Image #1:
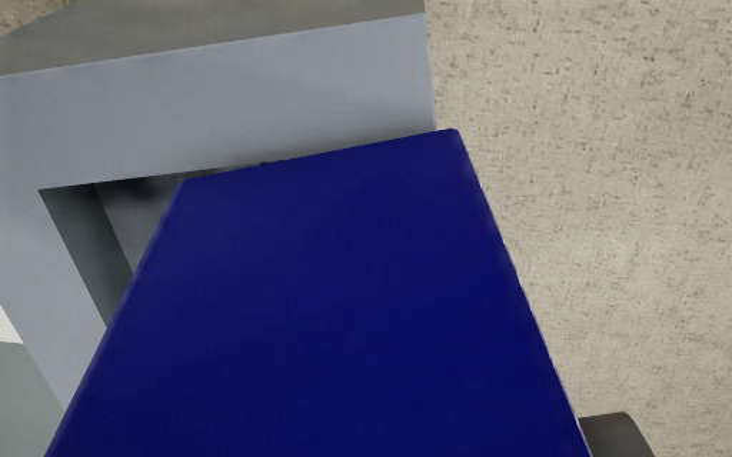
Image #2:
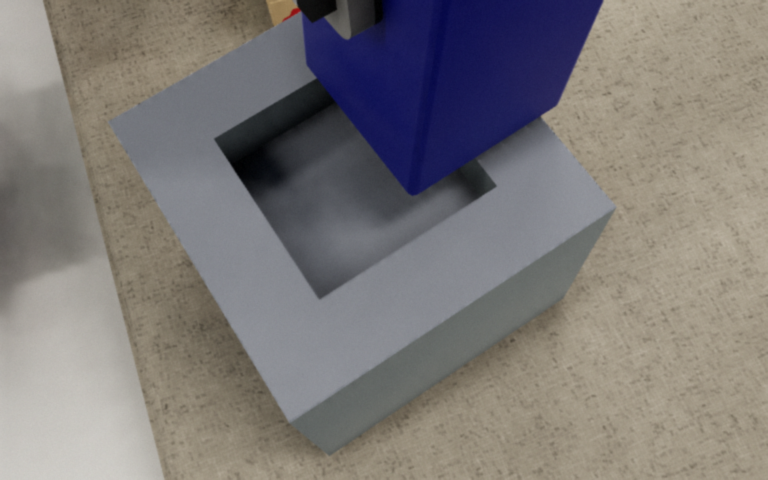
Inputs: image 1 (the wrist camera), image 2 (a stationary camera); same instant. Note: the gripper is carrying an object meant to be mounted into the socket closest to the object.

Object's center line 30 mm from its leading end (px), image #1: (346, 402)
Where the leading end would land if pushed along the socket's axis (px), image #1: (347, 253)
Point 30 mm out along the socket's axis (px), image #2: (340, 98)
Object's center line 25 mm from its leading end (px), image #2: (441, 18)

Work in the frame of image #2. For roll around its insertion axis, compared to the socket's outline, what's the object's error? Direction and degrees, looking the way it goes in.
Counterclockwise 2°

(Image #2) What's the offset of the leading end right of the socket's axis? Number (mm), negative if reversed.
20

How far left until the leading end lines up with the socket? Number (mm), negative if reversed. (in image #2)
20

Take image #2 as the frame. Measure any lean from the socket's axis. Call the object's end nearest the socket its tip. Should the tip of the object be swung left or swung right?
It should be swung right.

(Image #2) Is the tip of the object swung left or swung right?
It's swung left.
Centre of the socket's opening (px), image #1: (214, 289)
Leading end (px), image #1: (345, 266)

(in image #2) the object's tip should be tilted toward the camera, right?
no

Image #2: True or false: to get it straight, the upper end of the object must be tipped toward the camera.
True
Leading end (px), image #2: (431, 83)
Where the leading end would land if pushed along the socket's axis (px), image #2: (431, 92)
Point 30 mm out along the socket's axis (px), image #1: (160, 416)

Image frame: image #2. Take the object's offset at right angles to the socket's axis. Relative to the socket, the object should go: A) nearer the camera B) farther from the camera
A
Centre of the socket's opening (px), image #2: (352, 162)
